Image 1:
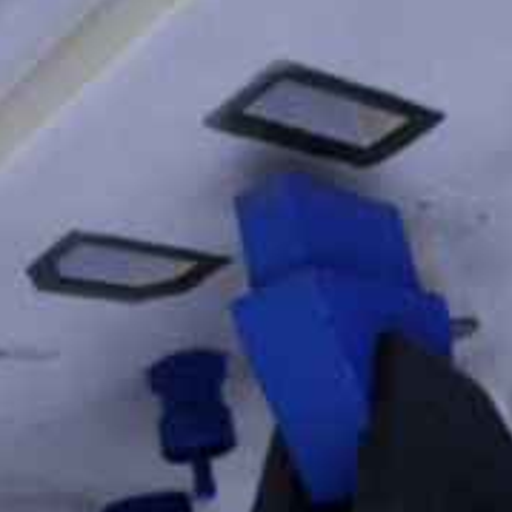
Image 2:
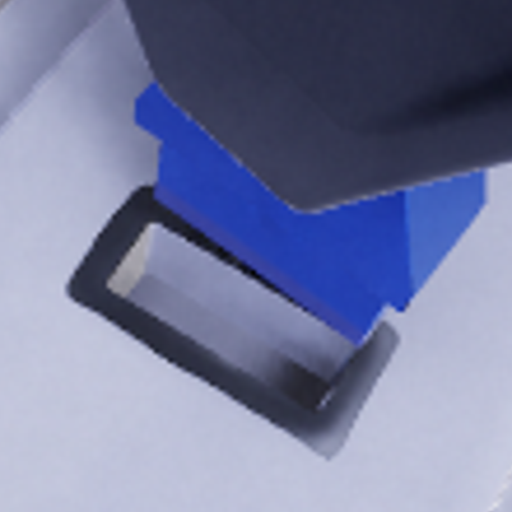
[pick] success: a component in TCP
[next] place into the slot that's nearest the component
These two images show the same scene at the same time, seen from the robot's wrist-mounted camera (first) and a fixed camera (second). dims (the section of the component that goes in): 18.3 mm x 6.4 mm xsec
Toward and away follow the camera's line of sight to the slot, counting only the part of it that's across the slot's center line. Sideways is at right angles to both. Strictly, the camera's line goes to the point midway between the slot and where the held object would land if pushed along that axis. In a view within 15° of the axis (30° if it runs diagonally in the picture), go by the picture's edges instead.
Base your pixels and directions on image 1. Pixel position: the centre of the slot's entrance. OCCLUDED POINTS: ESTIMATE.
(329, 119)
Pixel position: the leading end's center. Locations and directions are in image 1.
(319, 202)
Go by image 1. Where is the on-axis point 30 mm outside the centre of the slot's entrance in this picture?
(413, 426)
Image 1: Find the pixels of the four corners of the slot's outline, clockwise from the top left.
(232, 117), (284, 77), (419, 121), (368, 155)
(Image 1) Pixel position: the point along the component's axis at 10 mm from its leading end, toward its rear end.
(342, 302)
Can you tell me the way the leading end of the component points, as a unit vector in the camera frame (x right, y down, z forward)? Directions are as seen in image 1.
[-0.17, -0.81, 0.56]
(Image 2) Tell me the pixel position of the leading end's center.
(280, 241)
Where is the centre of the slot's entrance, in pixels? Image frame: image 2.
(234, 312)
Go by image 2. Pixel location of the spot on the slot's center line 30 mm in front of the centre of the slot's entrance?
(312, 95)
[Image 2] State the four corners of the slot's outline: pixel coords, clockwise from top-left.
(153, 213), (363, 341), (317, 418), (101, 284)
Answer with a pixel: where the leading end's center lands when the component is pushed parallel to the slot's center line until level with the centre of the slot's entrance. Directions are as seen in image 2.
(263, 284)
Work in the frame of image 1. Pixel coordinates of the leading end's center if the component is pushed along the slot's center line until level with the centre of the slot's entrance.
(301, 134)
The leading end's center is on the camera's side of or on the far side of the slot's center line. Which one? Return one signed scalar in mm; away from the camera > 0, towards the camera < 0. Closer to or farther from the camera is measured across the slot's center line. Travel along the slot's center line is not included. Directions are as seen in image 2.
3.2
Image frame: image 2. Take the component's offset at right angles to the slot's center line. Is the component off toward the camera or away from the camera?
away from the camera
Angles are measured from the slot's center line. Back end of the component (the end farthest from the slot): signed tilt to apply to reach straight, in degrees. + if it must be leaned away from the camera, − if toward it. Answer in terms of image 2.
-3°
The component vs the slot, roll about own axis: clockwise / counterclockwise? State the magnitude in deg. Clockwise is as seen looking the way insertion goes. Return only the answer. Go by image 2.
7° clockwise
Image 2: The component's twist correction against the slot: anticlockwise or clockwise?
The twist correction is anticlockwise.
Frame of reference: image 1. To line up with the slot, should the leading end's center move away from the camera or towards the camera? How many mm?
1.6 mm towards
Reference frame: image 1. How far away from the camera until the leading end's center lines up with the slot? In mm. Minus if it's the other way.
-1.6
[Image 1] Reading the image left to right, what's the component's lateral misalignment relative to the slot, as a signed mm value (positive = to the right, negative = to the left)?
-3.1 mm
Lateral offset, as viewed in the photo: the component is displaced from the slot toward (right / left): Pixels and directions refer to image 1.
Left
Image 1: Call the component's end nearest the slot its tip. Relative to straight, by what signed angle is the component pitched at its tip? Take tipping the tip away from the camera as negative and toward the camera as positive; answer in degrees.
+3°
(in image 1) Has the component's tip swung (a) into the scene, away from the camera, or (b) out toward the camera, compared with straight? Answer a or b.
b
